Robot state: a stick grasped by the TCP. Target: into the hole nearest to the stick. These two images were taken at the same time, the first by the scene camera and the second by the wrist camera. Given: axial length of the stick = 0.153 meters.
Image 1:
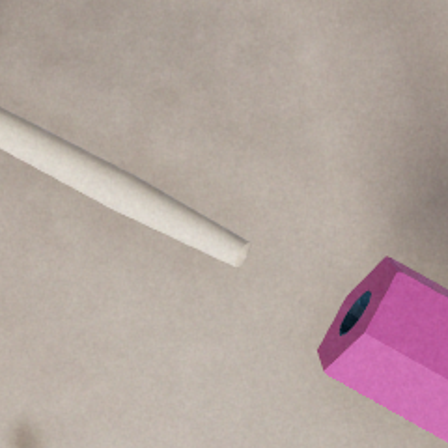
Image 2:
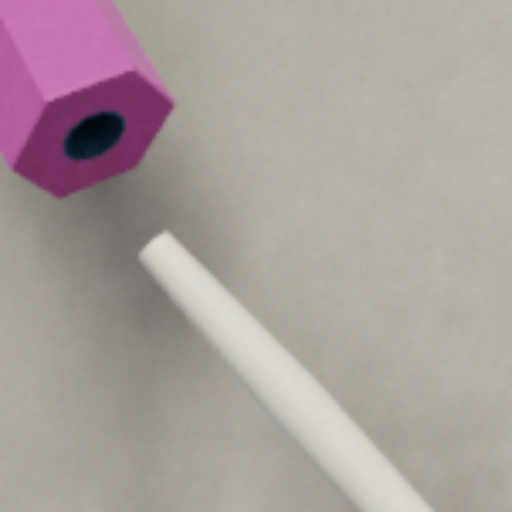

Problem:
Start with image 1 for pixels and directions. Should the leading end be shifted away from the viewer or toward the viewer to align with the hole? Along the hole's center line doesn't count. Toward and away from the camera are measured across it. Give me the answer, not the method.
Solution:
Away
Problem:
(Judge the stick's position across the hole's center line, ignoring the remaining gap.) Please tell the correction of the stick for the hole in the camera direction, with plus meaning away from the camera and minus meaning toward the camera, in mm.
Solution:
+2 mm
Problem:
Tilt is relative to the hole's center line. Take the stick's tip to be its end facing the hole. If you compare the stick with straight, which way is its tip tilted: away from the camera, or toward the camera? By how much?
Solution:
Toward the camera, 26 degrees
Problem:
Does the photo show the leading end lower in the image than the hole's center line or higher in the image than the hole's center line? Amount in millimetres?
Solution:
0 mm
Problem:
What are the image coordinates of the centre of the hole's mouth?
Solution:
(354, 313)
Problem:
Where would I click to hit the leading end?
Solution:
(246, 256)
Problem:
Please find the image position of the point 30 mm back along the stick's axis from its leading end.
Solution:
(49, 152)
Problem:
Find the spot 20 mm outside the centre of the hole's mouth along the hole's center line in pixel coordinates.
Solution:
(205, 229)
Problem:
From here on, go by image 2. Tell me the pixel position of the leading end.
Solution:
(149, 241)
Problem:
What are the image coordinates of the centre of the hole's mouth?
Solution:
(94, 136)
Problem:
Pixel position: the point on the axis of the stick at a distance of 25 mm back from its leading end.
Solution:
(346, 457)
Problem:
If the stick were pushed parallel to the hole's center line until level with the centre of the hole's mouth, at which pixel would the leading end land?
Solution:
(85, 128)
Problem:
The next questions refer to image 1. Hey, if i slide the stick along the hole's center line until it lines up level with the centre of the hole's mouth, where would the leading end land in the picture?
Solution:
(356, 318)
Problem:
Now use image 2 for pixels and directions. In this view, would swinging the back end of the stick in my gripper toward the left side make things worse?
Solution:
No
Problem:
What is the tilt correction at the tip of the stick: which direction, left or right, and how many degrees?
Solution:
Right, 12°
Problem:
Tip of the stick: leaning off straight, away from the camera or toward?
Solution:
Toward
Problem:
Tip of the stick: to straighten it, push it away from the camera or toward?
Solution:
Away
